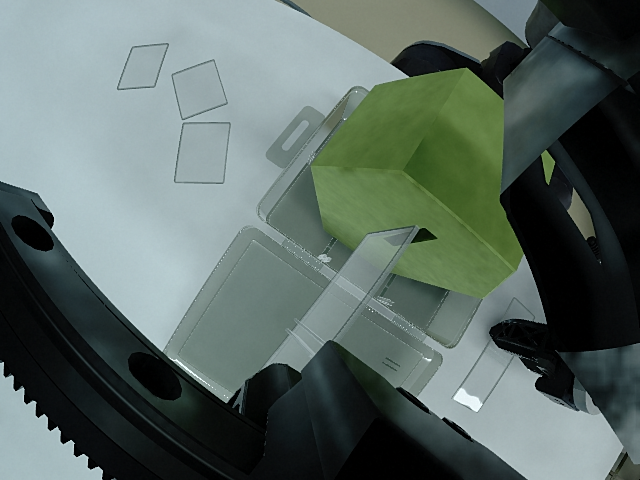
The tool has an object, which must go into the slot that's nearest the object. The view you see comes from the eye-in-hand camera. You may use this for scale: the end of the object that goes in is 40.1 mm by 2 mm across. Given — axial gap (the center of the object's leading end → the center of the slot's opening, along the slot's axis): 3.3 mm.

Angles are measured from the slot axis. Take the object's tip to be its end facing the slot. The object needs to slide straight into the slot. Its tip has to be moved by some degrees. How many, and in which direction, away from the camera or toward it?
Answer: 6 degrees, toward the camera.
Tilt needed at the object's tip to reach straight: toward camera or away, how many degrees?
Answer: Toward, 6°
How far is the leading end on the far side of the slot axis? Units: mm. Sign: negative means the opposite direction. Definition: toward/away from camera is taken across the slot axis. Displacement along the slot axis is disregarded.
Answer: -7.0
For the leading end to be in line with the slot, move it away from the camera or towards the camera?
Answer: Away
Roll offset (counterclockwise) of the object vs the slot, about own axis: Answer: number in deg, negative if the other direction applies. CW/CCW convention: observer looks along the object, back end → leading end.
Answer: -8
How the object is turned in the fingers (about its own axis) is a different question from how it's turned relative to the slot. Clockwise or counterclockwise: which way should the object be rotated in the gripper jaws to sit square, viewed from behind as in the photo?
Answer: Counterclockwise
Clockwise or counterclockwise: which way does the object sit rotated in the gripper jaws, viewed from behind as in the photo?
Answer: Clockwise
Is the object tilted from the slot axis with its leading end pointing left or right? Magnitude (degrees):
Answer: 3 degrees right
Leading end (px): x=390, y=230
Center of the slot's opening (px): x=406, y=238
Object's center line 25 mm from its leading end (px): x=354, y=279
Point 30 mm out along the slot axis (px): x=369, y=296
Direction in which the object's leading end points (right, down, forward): [0.61, -0.76, 0.23]
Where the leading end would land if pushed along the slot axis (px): x=394, y=224
